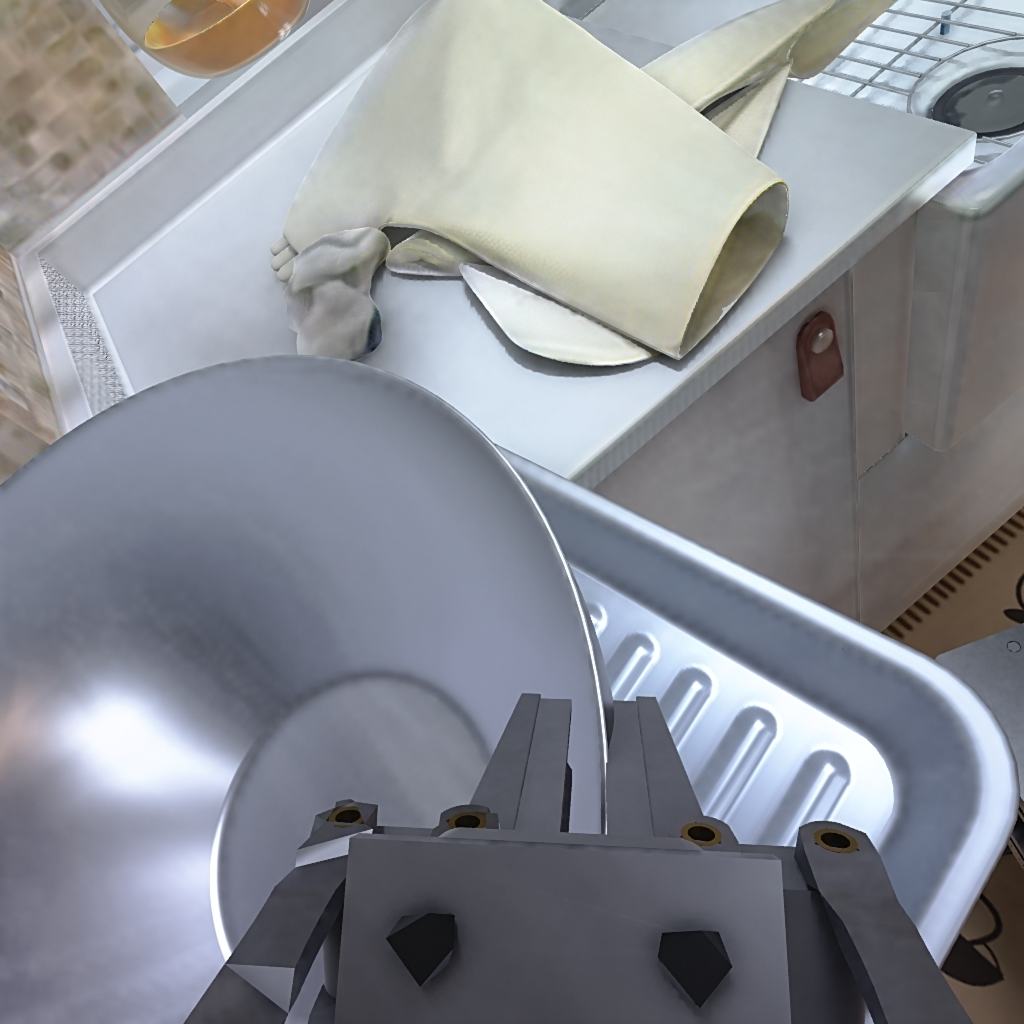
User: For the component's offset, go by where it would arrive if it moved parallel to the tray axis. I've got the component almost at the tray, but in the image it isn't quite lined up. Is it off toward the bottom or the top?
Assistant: bottom

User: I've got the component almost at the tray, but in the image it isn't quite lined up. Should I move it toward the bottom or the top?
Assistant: top

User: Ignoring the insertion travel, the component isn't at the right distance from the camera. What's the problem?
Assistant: It's too far from the camera.

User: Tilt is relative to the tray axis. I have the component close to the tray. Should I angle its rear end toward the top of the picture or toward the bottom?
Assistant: Top

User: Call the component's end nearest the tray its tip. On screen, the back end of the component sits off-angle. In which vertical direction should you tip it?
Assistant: Up

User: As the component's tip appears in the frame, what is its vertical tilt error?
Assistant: Tip tilted up

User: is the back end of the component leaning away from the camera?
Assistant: no

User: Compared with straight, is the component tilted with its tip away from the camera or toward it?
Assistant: It's tilted with its tip away from the camera.

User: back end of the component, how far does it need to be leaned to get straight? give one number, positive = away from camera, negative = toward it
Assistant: +2°
